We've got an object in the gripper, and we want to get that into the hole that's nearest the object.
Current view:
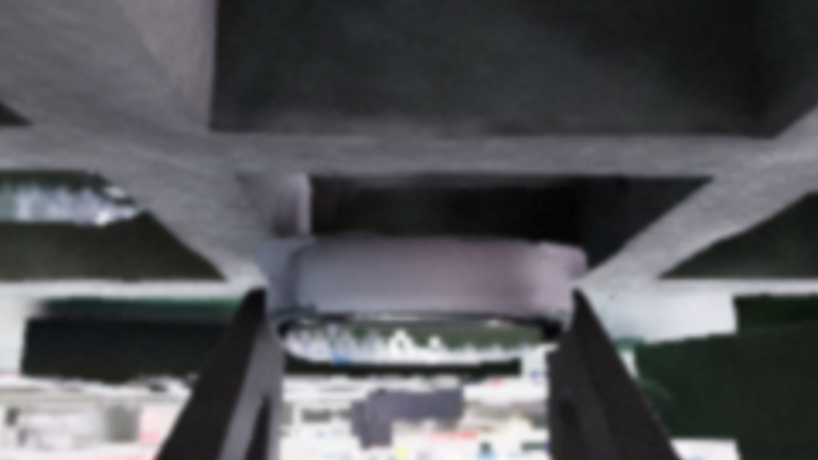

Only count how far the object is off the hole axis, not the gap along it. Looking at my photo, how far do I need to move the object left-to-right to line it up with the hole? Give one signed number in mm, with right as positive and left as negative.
+7.0 mm

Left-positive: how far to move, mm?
-7.0 mm

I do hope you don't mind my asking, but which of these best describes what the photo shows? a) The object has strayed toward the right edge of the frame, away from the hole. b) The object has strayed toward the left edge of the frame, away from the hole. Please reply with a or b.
b

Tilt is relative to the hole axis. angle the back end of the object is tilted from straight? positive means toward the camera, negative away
+4°

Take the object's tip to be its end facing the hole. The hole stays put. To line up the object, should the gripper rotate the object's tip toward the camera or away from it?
Rotate the tip 4° toward the camera.
